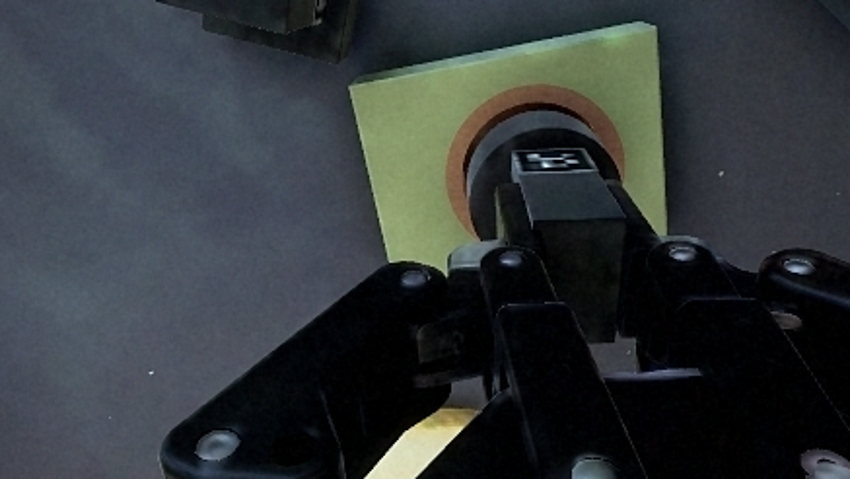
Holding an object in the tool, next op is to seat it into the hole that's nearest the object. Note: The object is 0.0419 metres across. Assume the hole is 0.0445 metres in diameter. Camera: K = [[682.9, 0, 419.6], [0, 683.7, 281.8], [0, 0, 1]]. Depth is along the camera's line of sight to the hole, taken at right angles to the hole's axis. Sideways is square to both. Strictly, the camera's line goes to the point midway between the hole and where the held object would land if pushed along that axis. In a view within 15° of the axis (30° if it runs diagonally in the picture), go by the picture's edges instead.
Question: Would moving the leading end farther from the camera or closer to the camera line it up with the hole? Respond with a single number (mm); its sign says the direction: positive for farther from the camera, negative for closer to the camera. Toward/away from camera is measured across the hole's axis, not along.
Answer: 0.3

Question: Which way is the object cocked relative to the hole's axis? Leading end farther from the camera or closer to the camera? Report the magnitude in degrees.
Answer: closer, 3.4°

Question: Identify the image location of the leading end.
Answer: [537, 180]

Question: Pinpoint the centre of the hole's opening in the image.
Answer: [534, 175]

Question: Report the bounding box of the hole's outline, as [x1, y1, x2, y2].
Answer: [462, 102, 607, 243]

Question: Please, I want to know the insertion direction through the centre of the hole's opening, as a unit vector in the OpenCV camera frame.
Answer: [0.06, -0.42, 0.91]

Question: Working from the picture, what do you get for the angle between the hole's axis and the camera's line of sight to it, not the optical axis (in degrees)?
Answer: 16.6°

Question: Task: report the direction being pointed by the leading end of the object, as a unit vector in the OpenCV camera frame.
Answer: [0.03, -0.46, 0.89]

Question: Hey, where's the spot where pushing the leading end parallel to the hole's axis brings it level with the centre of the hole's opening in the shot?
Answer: [535, 174]

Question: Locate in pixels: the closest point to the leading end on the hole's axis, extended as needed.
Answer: [536, 181]
